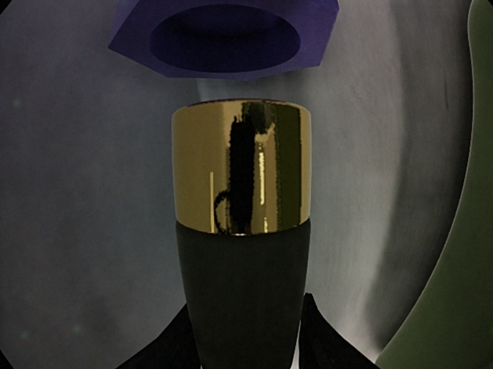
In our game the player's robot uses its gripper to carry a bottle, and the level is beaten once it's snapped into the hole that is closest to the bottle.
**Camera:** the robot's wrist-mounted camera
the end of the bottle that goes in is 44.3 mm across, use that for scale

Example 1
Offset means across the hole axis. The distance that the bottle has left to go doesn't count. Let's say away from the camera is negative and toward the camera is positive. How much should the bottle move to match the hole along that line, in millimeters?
+2.6 mm
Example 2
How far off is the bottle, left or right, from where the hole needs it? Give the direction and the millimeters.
5.7 mm right
